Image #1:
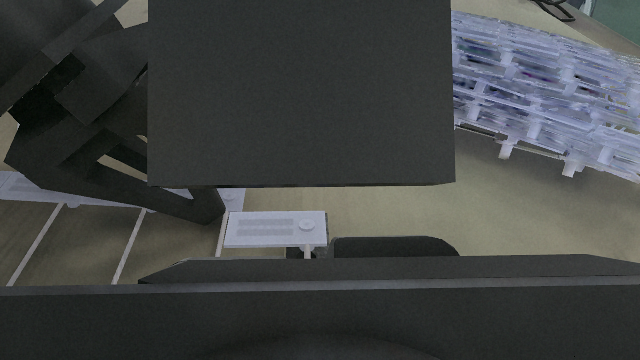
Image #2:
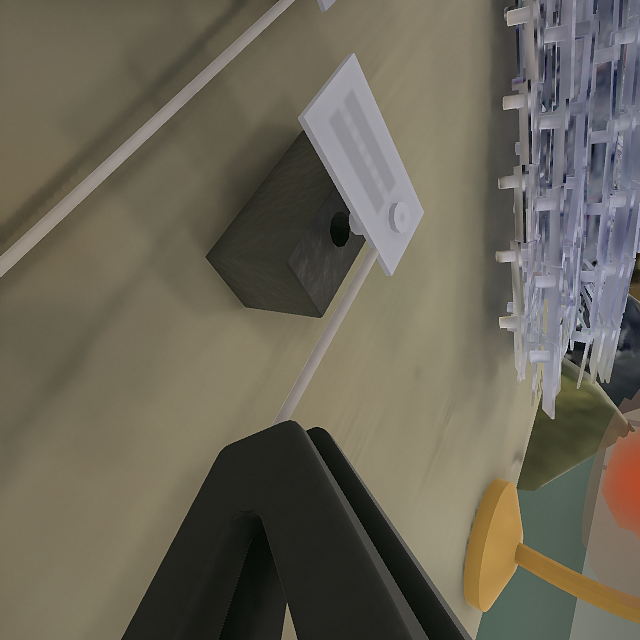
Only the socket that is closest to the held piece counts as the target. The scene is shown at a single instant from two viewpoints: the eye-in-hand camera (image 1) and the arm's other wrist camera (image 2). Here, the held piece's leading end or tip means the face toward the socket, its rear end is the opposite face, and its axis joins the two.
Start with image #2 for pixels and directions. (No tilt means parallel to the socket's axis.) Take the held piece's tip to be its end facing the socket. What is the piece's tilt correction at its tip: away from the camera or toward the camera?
The tip needs 3° toward the camera.
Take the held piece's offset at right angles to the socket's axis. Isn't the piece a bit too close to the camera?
No
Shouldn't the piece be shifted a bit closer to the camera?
Yes
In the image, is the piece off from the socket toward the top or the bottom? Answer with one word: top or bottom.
top
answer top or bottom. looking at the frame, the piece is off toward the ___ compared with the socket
top
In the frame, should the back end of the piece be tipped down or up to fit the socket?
down
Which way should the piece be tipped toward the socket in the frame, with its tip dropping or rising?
rising
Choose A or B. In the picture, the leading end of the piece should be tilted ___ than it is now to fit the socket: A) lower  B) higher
B
